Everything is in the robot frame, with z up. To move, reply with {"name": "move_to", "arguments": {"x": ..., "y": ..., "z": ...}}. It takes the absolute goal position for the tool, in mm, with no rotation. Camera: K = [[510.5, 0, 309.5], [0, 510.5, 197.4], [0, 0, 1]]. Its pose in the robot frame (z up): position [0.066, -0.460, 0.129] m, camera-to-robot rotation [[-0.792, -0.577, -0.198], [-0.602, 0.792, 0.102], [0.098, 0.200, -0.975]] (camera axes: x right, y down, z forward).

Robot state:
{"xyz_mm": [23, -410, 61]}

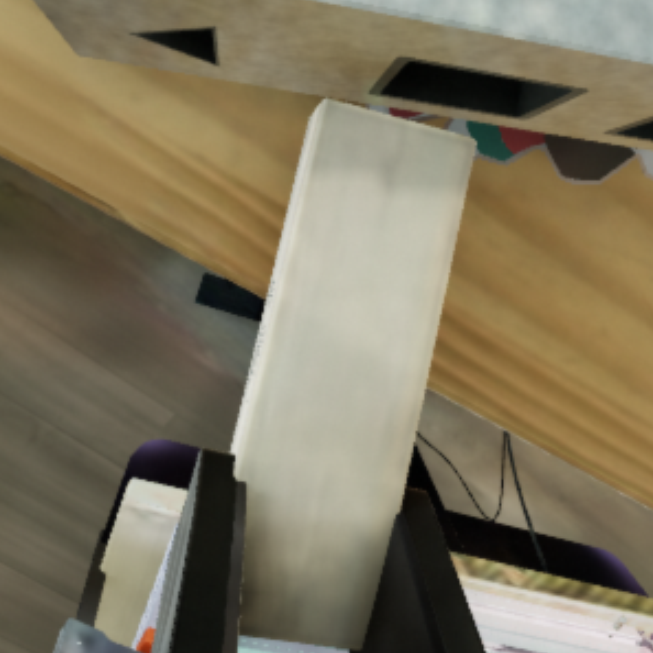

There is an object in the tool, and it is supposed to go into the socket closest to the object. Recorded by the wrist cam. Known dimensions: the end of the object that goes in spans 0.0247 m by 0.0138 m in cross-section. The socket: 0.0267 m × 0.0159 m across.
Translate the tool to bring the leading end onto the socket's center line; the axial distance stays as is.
{"name": "move_to", "arguments": {"x": 12, "y": -416, "z": 62}}
